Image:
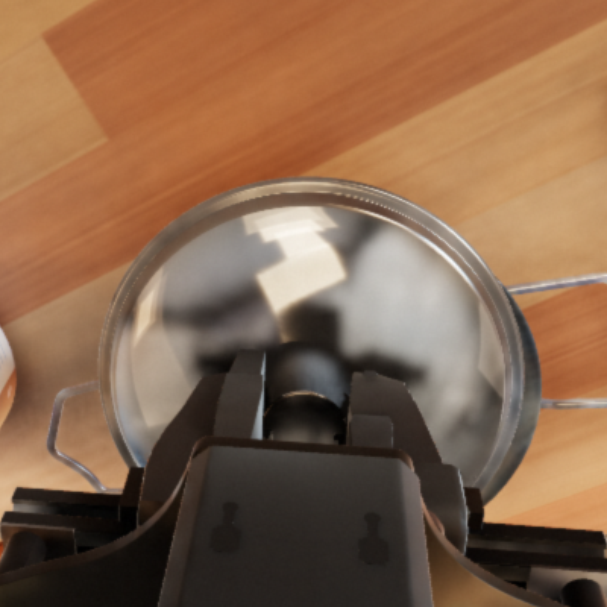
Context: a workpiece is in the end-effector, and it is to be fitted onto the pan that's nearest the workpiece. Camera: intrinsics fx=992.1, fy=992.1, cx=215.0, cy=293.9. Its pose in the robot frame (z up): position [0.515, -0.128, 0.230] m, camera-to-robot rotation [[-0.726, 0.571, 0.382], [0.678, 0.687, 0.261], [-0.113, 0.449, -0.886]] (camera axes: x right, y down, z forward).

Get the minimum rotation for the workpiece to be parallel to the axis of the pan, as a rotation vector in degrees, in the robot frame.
[-5, 5, 0]
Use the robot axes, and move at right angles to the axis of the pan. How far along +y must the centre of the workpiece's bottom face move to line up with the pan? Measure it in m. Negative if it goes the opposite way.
0.0150
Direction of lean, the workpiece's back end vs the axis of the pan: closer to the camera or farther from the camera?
closer
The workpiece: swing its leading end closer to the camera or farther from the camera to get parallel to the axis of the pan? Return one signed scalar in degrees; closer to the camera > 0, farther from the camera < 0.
7.5
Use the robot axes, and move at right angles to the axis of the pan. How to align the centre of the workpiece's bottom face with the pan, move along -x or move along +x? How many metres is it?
0.0062 m +x
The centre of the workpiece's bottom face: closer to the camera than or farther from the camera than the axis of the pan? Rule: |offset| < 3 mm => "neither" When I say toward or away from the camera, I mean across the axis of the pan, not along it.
closer
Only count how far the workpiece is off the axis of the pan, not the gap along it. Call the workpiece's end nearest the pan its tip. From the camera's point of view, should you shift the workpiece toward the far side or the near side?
The far side
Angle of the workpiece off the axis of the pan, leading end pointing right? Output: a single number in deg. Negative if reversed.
-0.3
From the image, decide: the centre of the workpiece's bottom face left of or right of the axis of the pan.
left
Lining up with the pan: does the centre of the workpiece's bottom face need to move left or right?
right
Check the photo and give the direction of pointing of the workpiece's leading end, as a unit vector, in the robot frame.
[0.09, 0.09, -0.99]
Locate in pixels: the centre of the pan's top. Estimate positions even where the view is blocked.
x=330, y=400
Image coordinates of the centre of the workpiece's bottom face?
x=306, y=381
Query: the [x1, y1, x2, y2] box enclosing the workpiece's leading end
[100, 176, 522, 561]
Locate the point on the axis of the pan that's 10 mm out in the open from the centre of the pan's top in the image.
x=329, y=424
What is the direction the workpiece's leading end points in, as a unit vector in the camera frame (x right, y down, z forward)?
[0.11, -0.33, 0.94]
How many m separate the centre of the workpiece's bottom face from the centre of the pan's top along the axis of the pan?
0.0166 m
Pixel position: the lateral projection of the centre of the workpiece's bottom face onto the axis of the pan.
x=329, y=441
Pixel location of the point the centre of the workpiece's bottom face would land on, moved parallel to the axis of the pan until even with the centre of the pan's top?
x=308, y=343
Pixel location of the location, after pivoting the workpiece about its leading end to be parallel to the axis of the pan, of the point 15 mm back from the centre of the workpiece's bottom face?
x=303, y=420
